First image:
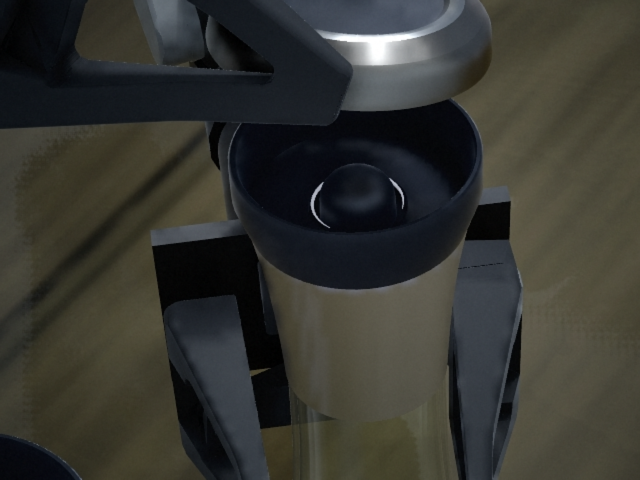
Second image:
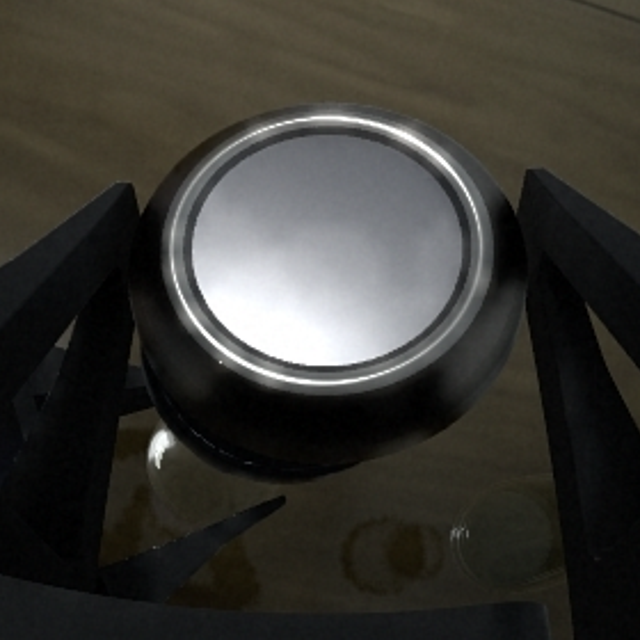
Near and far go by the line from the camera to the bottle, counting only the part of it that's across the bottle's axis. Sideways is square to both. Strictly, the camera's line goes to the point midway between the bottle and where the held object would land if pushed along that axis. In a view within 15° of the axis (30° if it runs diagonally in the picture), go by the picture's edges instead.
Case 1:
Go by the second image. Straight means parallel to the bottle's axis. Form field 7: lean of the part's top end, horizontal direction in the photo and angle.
Left, 13°
